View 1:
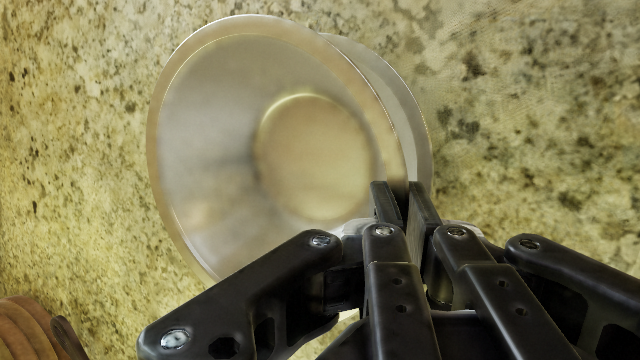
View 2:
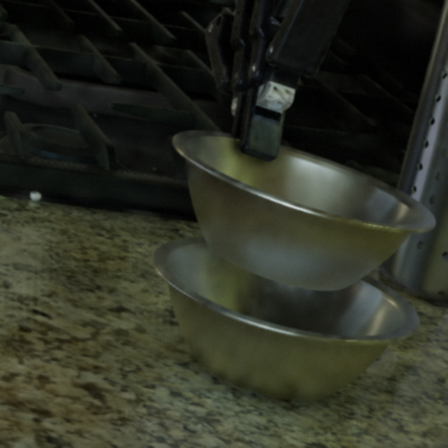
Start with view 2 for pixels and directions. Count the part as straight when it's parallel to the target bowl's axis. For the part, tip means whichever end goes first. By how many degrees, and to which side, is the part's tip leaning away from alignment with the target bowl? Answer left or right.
4 degrees, left

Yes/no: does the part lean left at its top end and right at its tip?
no

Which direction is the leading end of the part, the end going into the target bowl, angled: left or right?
left

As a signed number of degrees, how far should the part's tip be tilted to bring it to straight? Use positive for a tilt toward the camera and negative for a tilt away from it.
-3°

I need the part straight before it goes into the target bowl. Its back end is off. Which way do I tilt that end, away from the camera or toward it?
Toward the camera.

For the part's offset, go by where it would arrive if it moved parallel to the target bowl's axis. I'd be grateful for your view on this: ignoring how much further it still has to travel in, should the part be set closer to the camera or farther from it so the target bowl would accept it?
closer

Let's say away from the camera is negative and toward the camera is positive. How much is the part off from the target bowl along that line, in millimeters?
-5 mm

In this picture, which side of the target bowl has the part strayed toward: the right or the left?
It has strayed toward the left.
